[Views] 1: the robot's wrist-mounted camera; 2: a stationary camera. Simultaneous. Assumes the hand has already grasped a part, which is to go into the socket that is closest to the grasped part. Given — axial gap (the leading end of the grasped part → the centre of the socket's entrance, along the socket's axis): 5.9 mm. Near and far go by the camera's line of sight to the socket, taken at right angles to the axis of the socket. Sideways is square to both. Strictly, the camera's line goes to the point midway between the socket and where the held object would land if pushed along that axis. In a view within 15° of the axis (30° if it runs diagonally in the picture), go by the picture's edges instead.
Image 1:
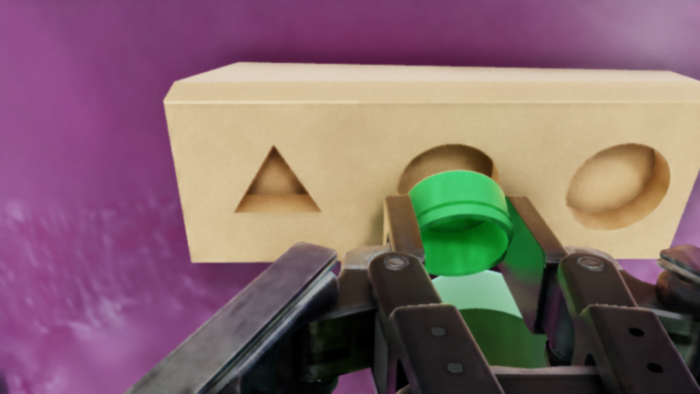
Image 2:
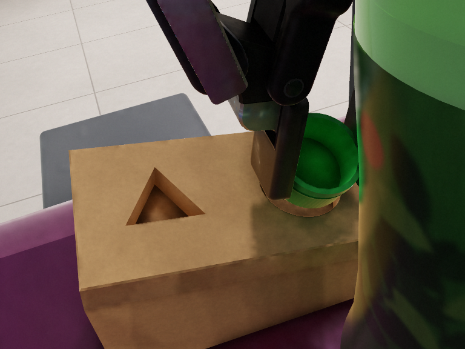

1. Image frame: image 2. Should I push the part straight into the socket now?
Not yet. Swing the part's back end 10° to the left and 14° further from the camera, pivoting on its leading end. Then guide it straight in.
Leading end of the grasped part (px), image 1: [452, 200]
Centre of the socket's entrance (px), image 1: [448, 189]
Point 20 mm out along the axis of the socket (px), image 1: [460, 229]
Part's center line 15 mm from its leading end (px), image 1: [458, 243]
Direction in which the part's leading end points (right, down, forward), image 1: [-0.01, -0.77, 0.64]
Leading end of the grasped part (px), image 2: [304, 171]
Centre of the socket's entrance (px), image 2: [300, 182]
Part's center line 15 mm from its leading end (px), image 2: [319, 153]
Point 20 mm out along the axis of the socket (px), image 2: [314, 144]
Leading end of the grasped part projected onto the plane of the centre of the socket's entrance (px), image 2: [300, 182]
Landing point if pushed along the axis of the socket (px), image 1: [449, 189]
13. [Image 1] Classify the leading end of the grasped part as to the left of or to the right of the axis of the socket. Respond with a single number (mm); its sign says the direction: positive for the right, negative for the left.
+0.2
